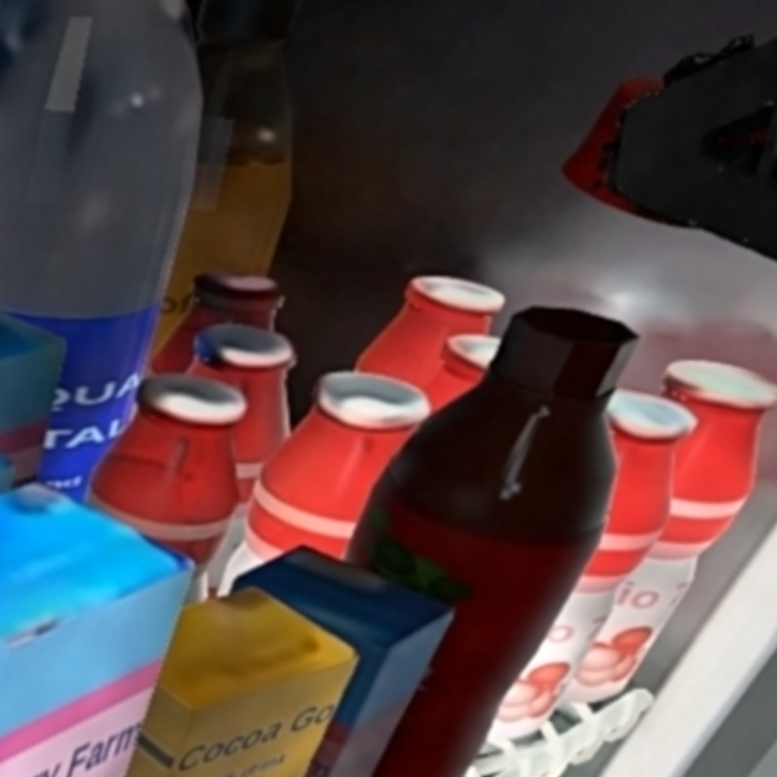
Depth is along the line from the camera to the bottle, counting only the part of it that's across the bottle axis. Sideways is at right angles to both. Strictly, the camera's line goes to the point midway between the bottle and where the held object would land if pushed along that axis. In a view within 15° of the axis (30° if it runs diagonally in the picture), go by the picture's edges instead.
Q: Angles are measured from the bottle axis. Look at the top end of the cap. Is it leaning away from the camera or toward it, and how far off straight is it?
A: Toward the camera, 2.2 degrees
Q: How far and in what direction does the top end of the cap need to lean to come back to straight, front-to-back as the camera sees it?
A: 2.2° away from the camera
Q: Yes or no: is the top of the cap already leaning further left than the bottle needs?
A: no
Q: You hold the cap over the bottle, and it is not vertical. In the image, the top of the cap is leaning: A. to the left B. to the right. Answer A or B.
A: B
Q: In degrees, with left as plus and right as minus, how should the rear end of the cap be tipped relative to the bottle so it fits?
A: +10.2°
